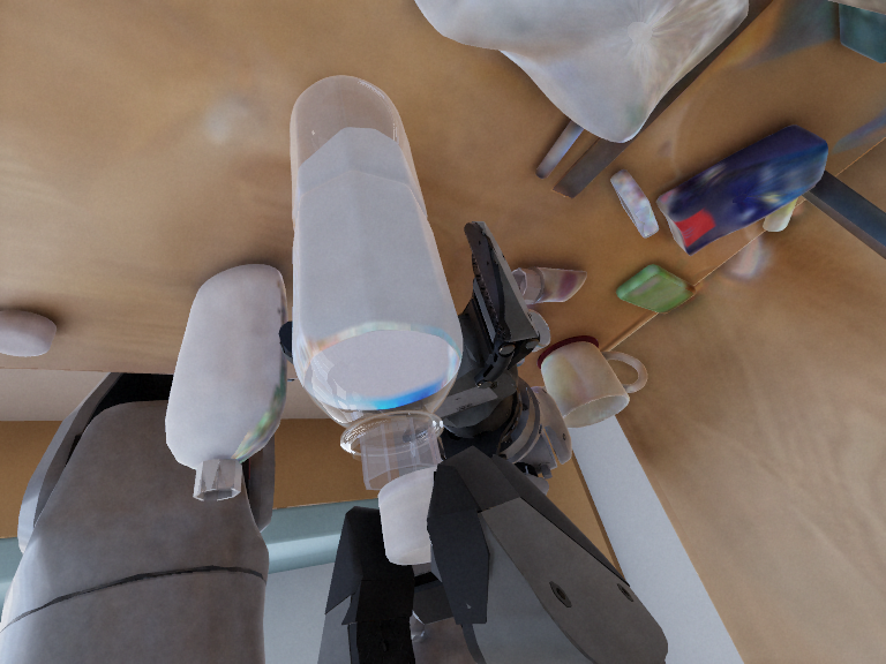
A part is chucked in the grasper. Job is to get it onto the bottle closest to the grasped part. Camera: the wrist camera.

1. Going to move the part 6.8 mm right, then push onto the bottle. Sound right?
Not yet. That move goes the wrong way. Swing the part's back end 4 degrees away from the camera, pivoting on its leading end. Shift the part 6.8 mm left. Then push it straight on.
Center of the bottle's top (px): [404, 477]
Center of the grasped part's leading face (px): [428, 485]
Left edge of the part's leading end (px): [378, 496]
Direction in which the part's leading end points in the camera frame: [-0.21, -0.76, 0.61]
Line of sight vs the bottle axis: 75 degrees
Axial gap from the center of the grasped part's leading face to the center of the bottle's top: 3.8 mm
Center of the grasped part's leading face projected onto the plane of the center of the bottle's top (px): [426, 472]
